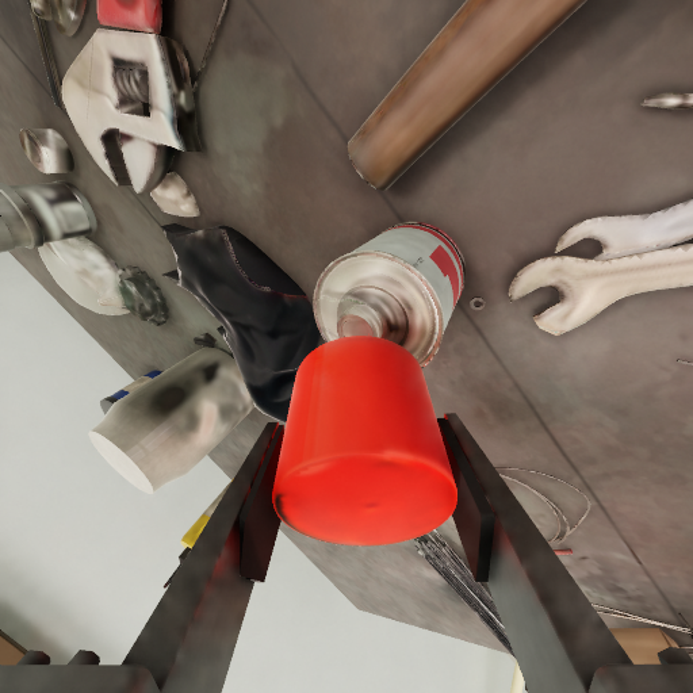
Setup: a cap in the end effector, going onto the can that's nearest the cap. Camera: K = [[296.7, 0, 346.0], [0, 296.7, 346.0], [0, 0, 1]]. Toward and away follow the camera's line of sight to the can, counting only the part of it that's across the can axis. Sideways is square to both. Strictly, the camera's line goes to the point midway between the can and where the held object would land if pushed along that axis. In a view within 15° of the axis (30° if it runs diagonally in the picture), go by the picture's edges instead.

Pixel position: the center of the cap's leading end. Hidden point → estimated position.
(359, 389)
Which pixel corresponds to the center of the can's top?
(354, 333)
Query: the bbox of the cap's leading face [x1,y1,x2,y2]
[295, 335, 424, 430]
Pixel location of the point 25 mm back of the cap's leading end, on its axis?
(361, 436)
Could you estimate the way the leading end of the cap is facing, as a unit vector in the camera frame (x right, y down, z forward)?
[0.01, -0.58, 0.81]
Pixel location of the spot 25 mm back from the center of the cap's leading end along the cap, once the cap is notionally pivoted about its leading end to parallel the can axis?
(332, 429)
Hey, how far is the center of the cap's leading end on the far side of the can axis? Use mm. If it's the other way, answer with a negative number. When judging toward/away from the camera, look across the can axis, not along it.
4
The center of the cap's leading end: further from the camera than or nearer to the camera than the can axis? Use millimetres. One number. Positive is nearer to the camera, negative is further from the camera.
-4
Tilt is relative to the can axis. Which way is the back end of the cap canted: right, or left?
It's canted right.
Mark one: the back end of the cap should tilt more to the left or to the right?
left
